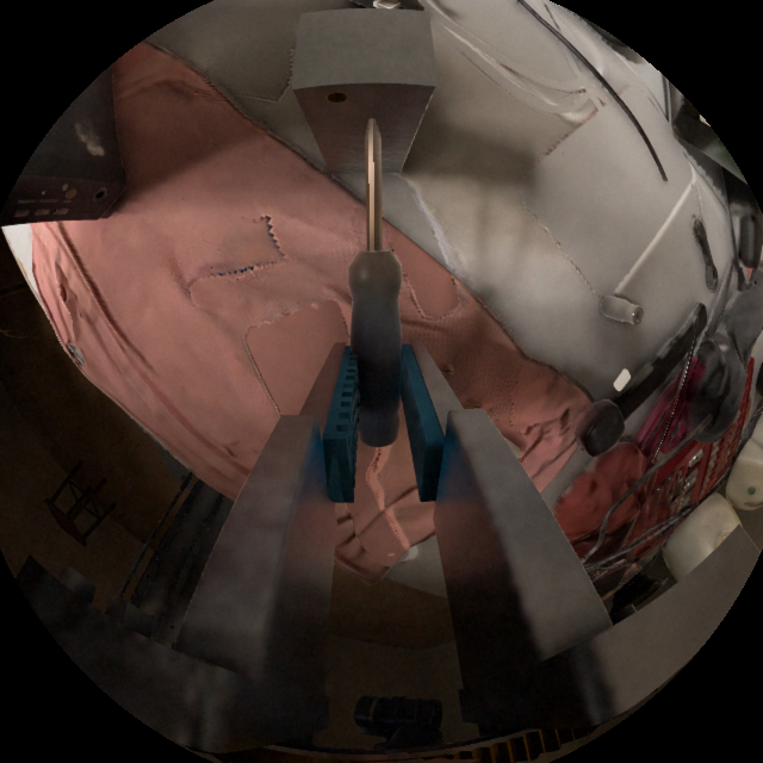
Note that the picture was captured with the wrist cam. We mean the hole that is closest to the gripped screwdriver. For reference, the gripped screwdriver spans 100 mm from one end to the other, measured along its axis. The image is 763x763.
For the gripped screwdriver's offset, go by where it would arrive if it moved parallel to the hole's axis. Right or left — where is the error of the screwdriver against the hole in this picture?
Right
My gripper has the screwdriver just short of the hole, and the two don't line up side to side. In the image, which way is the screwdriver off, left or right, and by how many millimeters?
Right, 8.2 mm
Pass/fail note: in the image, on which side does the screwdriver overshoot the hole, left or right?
Right
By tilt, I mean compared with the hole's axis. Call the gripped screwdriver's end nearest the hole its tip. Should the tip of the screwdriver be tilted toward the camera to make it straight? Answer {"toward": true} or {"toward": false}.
{"toward": false}
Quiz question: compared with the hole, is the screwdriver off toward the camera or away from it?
Away from it
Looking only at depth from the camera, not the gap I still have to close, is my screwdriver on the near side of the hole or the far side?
It's on the far side.
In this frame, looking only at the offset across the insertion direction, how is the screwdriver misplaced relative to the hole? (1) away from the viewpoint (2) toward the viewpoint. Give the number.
1
